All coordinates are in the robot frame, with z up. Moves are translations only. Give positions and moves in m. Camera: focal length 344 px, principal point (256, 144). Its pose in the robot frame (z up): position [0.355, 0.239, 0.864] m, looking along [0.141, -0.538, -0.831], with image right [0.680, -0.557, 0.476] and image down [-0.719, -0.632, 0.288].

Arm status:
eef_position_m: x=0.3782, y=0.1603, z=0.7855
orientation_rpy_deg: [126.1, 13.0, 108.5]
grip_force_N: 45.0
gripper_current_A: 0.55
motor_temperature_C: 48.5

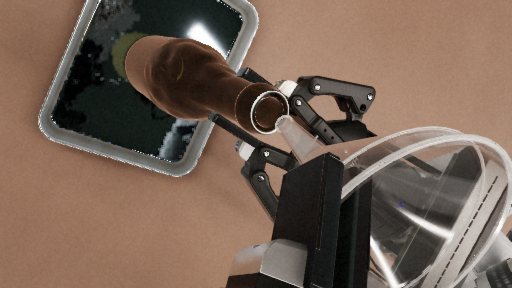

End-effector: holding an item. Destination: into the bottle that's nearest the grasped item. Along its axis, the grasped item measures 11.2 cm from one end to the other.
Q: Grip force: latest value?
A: 45.0 N

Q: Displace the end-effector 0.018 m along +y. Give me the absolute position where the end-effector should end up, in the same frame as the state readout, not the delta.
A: x=0.3782, y=0.1783, z=0.7855

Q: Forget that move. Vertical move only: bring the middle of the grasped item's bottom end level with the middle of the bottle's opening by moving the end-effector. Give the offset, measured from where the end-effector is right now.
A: x=0.0000, y=0.0000, z=-0.0027
